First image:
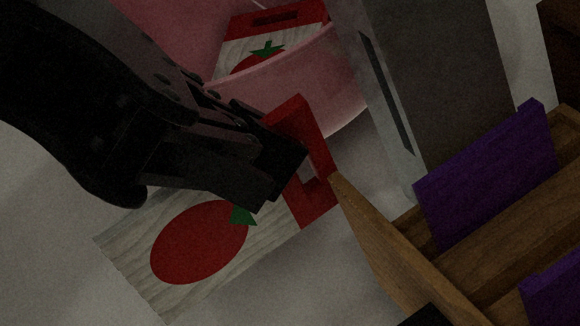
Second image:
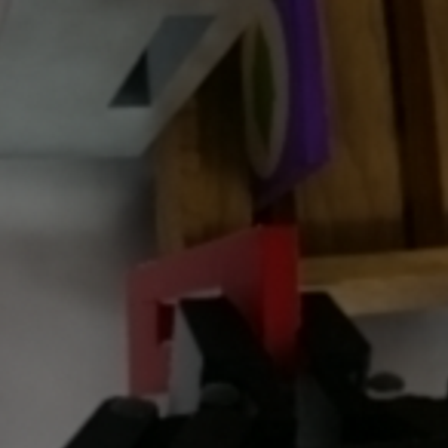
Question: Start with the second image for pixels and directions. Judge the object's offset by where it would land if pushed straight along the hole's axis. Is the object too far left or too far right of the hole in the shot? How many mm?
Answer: Right, 4.9 mm

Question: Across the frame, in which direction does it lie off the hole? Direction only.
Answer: right
